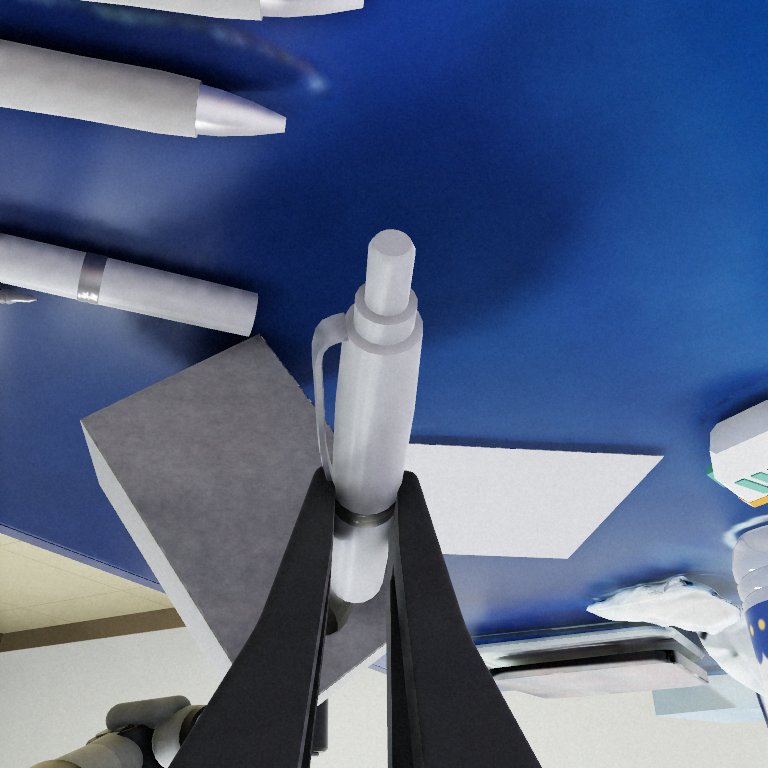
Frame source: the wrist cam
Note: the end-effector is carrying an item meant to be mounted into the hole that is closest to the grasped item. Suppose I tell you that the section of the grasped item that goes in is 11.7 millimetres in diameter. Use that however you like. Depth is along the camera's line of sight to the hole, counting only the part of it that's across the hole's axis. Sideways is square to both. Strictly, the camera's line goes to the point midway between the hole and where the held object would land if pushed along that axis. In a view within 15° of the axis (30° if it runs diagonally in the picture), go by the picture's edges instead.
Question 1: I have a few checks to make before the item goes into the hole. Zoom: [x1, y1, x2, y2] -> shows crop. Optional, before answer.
[200, 450, 440, 690]
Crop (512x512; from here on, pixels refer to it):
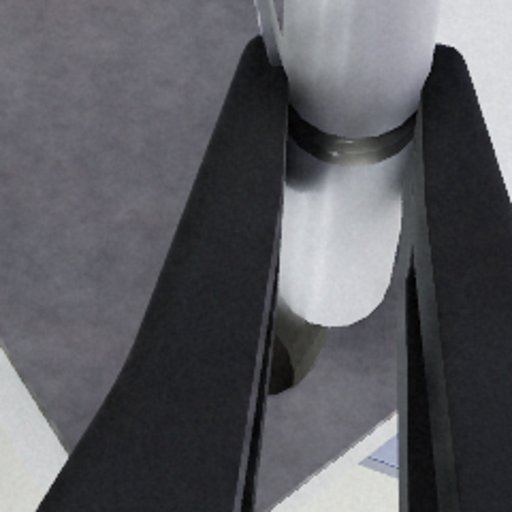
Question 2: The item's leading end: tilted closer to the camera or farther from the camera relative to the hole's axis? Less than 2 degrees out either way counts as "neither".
neither
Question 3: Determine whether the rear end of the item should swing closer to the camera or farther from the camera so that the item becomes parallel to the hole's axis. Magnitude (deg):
Closer, 1 degree
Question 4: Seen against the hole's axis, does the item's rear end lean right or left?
Left
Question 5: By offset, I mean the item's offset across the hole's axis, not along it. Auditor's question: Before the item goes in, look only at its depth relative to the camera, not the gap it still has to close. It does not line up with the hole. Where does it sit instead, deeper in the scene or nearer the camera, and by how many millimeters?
Deeper in the scene, 2.2 mm
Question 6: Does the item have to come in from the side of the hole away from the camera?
Yes
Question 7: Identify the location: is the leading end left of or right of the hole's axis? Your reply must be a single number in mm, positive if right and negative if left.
4.3
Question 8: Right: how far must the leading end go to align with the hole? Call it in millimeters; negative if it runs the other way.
-4.3
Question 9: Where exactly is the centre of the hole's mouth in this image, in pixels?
(257, 324)
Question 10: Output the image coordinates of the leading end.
(332, 270)
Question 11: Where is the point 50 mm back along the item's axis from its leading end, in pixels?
(356, 17)
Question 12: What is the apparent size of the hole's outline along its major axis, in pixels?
142 px
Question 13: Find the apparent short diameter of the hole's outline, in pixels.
138 px
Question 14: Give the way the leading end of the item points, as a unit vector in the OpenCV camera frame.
[-0.06, 0.58, 0.81]
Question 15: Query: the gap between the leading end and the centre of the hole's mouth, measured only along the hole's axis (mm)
20.8 mm
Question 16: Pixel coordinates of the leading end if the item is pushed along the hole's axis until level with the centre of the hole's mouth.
(301, 325)
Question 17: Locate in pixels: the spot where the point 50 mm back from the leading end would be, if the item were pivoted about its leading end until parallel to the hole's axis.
(447, 69)
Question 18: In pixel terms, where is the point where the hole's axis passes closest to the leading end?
(284, 268)
